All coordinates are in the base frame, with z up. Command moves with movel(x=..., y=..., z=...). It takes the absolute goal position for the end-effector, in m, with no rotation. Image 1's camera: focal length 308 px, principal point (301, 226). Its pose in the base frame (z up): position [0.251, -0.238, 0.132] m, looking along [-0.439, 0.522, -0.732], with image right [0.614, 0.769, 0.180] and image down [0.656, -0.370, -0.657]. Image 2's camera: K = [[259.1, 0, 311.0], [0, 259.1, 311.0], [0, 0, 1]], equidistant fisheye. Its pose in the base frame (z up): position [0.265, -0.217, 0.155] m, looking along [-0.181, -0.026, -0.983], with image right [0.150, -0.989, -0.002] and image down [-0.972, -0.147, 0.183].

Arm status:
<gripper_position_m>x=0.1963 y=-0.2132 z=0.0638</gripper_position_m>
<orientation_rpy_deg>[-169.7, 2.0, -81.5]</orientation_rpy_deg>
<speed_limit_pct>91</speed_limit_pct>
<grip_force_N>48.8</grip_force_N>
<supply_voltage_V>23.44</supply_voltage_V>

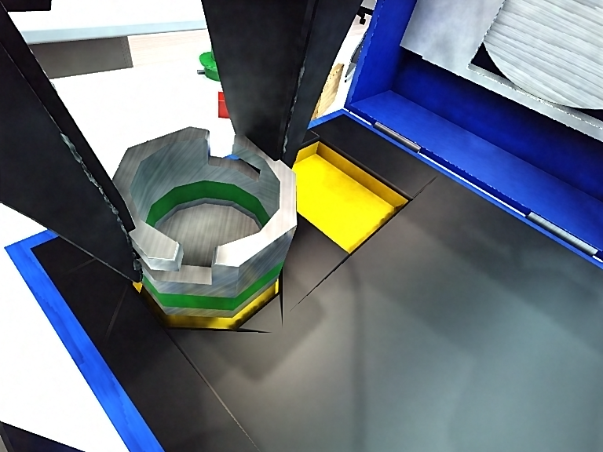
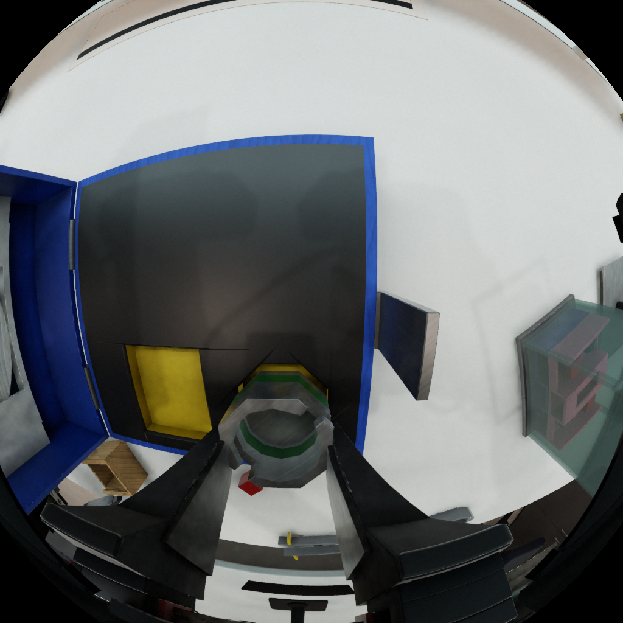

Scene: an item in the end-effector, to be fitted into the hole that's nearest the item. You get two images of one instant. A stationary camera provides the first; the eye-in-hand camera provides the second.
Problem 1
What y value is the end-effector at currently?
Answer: -0.2132
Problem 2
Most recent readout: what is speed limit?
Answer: 91%
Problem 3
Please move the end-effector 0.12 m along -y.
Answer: movel(x=0.1963, y=-0.3332, z=0.0638)
